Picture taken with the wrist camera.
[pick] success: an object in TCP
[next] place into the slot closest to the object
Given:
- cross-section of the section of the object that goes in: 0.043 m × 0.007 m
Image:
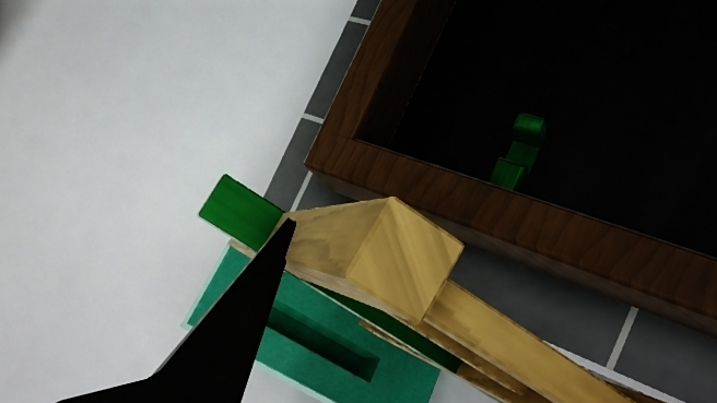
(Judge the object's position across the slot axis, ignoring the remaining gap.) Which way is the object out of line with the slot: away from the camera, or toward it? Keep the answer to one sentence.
It is out of line toward the camera.

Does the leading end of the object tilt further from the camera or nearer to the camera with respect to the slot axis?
further

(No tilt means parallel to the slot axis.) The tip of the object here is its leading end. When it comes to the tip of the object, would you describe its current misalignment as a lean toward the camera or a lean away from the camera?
Away

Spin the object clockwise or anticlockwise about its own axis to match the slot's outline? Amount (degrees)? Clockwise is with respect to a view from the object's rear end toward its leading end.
anticlockwise, 1 degree

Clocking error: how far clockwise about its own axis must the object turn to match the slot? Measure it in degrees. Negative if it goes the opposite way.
-1

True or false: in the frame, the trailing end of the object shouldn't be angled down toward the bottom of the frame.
True

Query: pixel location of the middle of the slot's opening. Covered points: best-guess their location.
(310, 334)

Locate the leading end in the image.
(315, 279)

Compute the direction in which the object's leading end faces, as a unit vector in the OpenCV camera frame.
[-0.25, -0.01, 0.97]

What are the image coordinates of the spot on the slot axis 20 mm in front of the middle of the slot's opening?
(337, 330)

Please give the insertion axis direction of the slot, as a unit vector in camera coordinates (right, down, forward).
[-0.35, 0.20, 0.92]

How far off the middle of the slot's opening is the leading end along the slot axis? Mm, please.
25 mm

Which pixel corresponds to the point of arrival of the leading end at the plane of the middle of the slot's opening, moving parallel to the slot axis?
(283, 291)
